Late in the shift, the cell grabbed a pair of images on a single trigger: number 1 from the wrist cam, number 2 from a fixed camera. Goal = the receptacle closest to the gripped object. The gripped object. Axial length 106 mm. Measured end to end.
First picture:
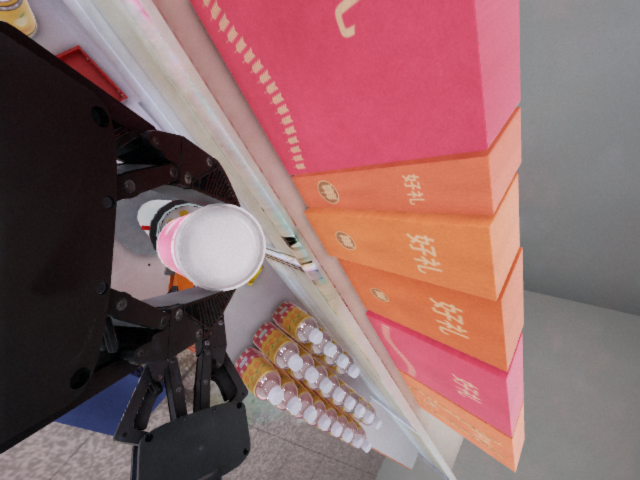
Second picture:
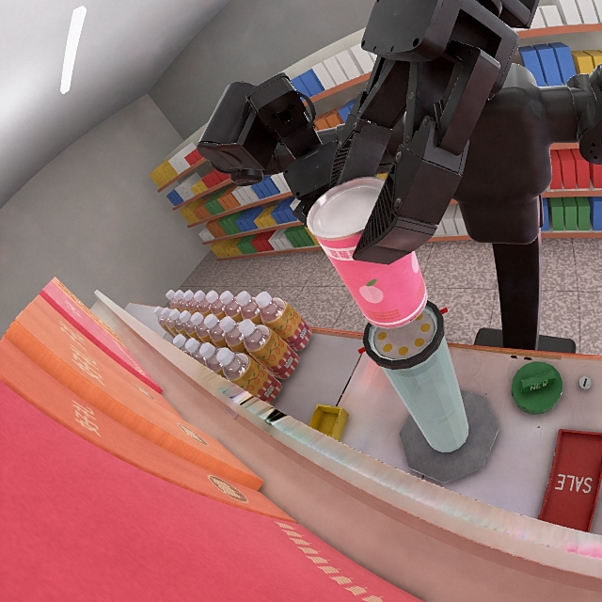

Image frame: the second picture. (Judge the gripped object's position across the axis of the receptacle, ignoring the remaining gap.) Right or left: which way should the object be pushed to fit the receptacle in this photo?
It should be pushed to the left.
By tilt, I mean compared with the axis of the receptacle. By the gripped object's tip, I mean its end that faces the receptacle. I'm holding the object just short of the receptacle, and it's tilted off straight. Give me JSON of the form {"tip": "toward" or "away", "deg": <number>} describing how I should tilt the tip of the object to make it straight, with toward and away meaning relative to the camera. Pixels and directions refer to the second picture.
{"tip": "toward", "deg": 8}
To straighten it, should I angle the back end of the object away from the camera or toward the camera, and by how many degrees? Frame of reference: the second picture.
Away from the camera, 8 degrees
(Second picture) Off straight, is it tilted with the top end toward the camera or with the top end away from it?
Top toward
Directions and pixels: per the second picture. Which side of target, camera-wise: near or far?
Far.
